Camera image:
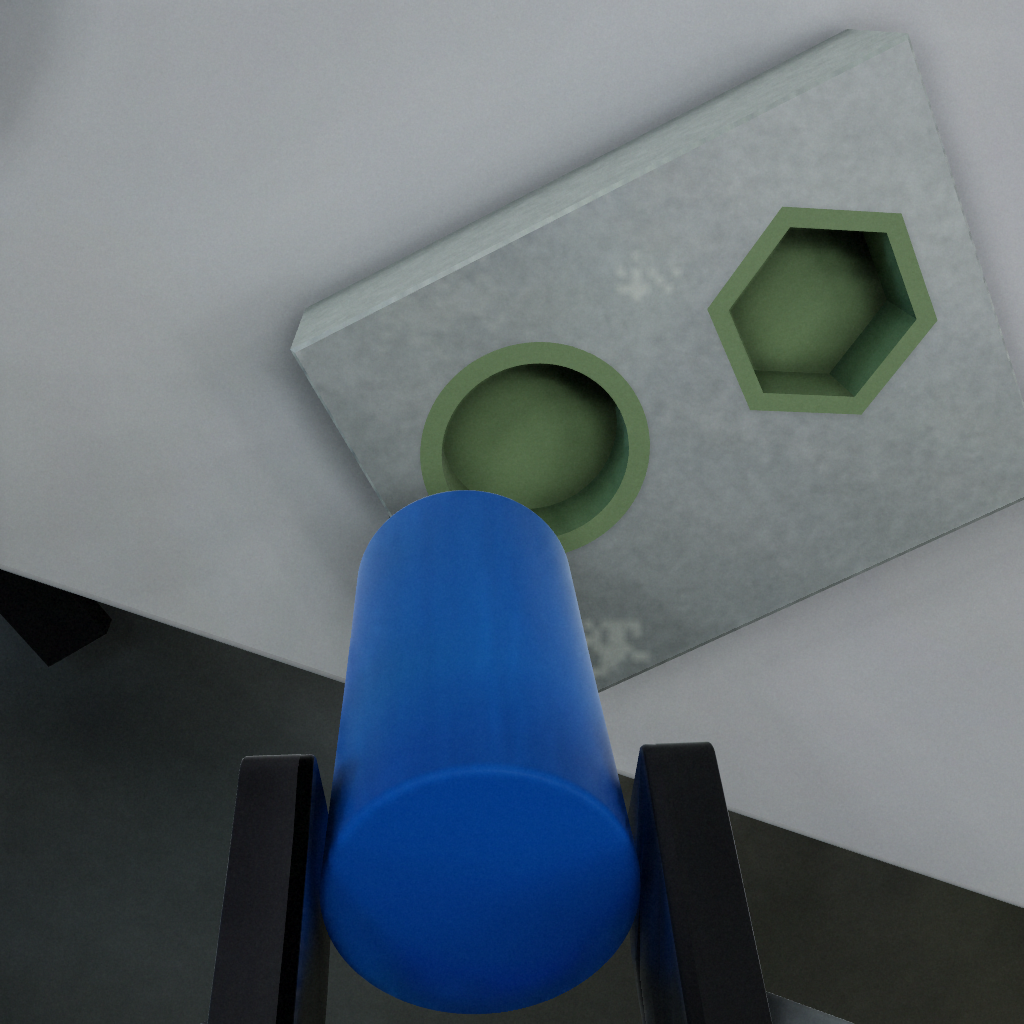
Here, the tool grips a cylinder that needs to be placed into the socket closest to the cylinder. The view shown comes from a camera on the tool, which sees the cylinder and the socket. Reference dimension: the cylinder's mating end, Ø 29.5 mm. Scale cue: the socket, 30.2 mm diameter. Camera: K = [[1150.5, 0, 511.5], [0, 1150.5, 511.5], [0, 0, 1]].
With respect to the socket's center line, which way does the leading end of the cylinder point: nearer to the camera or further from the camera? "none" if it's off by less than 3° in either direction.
none

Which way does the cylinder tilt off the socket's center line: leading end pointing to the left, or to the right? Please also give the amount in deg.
right, 1°

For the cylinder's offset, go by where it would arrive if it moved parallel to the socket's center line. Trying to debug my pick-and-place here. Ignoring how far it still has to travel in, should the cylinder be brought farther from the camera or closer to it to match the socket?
Closer

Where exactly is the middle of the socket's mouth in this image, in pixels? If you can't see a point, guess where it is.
(535, 454)

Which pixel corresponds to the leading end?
(464, 585)

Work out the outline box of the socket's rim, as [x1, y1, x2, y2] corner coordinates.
[441, 363, 628, 539]

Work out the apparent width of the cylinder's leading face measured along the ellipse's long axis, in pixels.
213 px

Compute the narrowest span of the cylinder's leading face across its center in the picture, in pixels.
186 px

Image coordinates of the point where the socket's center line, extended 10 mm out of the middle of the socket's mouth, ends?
(541, 478)

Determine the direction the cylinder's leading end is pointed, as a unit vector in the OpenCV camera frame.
[-0.06, -0.42, 0.91]

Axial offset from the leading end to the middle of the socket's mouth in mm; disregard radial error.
30 mm

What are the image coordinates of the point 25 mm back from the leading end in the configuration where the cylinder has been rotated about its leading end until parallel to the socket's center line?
(471, 683)
